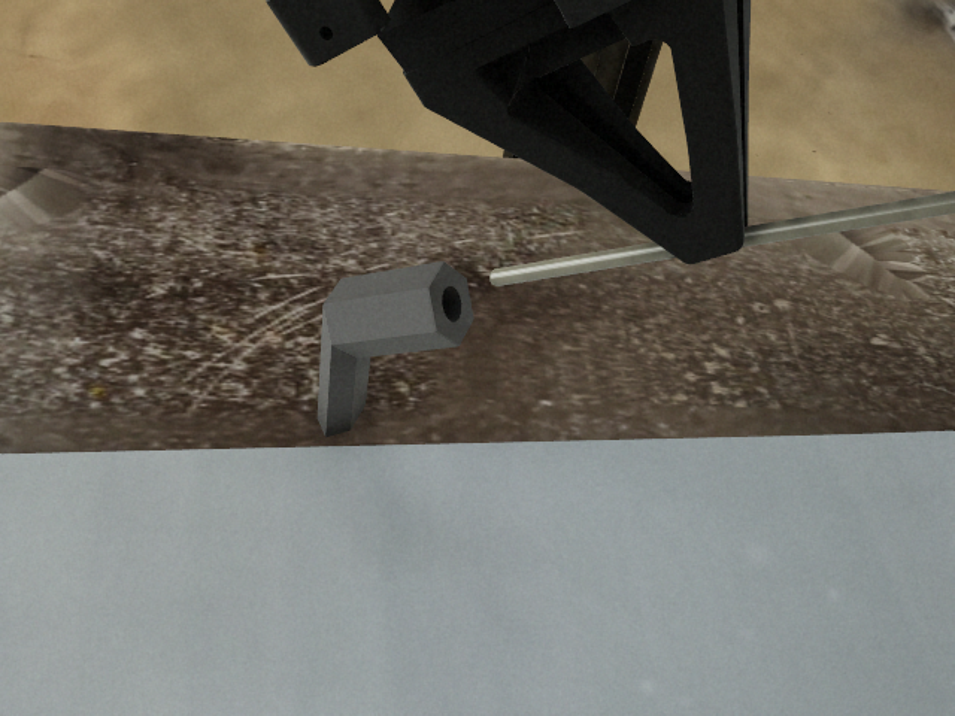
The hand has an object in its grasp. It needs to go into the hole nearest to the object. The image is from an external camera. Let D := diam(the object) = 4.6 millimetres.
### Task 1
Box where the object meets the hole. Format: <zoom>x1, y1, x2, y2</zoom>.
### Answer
<zoom>390, 180, 610, 400</zoom>
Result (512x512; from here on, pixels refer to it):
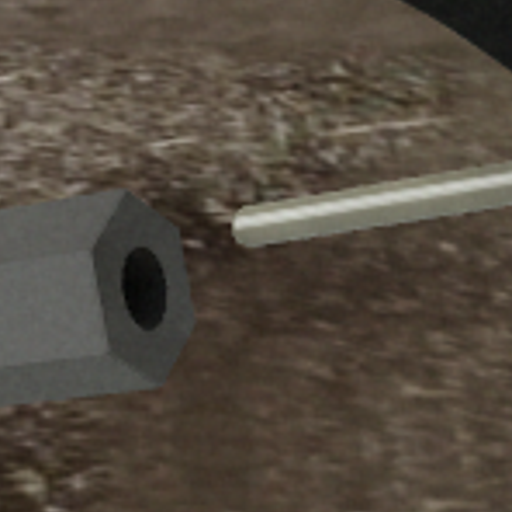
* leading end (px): (239, 228)
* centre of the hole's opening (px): (145, 288)
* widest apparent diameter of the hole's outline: 85 px
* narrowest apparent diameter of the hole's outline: 44 px
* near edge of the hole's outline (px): (122, 291)
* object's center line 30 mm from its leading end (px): (480, 188)
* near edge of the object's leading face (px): (229, 229)
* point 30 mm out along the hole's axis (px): (376, 254)
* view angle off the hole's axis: 58°
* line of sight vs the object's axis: 62°
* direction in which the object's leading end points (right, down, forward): [-0.86, 0.10, 0.50]
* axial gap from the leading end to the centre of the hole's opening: 12.1 mm
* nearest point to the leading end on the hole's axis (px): (234, 275)
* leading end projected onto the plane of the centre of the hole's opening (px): (150, 242)
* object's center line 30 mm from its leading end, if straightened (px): (480, 190)
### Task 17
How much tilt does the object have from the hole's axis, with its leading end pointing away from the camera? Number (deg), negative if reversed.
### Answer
-1
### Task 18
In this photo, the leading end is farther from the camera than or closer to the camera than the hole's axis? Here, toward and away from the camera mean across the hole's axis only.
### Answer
farther
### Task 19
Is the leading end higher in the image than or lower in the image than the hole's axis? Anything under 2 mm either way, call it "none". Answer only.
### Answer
higher
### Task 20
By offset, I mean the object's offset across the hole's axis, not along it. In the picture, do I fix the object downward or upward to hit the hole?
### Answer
Fix it downward in the picture.
